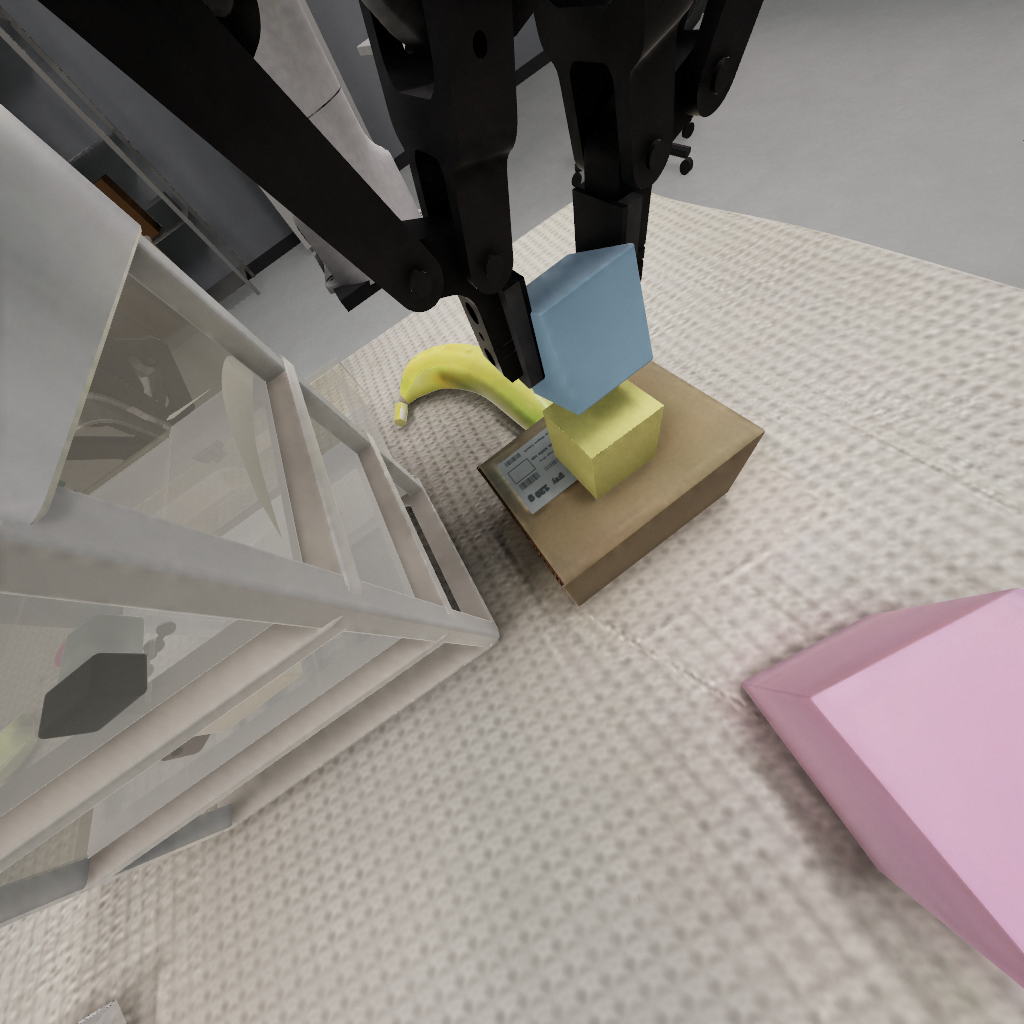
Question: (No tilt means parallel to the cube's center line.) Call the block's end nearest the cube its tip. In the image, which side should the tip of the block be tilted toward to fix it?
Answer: Left
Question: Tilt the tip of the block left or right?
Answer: Left
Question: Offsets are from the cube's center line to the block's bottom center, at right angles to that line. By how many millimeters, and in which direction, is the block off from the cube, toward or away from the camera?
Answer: 4.6 mm away from the camera
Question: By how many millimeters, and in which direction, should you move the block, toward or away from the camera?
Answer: 4.6 mm toward the camera
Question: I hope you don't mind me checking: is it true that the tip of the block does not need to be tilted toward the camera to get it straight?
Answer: Yes
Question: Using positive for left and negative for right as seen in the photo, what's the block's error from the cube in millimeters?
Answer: +2.8 mm
